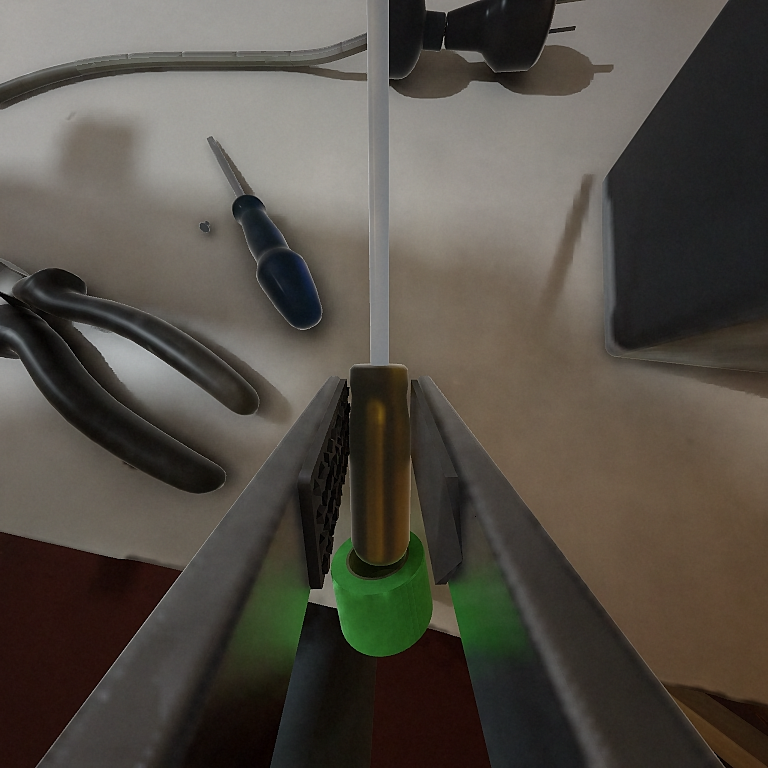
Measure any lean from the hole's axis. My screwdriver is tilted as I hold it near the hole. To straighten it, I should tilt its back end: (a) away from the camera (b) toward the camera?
a

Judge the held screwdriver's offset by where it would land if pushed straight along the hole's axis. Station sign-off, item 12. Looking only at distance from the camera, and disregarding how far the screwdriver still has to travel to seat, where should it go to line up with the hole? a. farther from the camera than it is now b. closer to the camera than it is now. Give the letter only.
a

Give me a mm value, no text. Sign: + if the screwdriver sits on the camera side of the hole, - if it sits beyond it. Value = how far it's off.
2

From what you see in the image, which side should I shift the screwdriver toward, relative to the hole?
The left

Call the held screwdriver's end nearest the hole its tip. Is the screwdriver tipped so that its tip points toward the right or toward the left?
Its tip points toward the left.

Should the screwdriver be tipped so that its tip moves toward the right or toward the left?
Its tip should move toward the right.
